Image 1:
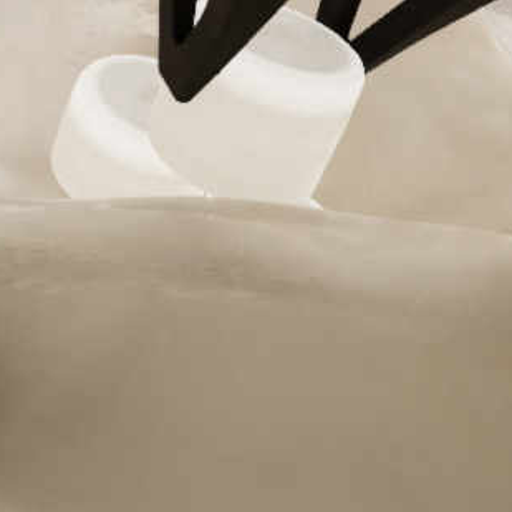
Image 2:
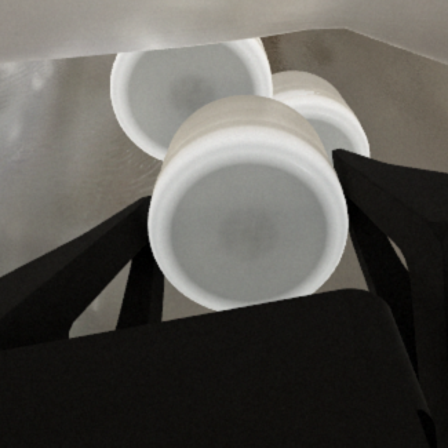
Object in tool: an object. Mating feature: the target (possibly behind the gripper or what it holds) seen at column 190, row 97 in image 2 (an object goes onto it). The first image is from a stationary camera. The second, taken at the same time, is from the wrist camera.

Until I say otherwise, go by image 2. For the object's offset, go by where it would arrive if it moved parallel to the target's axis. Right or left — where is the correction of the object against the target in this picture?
Left
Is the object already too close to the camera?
No
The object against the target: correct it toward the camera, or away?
toward the camera
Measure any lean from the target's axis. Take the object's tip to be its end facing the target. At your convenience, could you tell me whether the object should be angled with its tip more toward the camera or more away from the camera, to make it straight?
Toward
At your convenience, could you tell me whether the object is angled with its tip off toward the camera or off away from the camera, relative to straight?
Away
